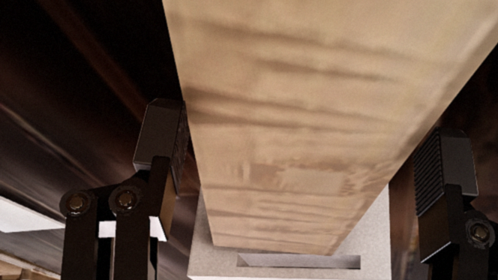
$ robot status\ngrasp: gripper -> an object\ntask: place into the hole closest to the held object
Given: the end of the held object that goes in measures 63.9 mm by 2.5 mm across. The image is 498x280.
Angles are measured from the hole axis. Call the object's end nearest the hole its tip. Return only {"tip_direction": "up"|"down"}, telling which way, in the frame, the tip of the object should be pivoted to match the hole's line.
{"tip_direction": "down"}

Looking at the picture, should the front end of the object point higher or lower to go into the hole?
lower

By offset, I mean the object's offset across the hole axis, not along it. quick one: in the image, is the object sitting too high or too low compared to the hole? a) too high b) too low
a

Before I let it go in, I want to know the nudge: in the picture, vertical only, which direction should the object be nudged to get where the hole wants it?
Down

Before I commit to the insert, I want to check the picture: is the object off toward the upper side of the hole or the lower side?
It's off toward the upper side in the picture.

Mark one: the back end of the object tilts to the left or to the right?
right

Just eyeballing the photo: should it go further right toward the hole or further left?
It should go further right.
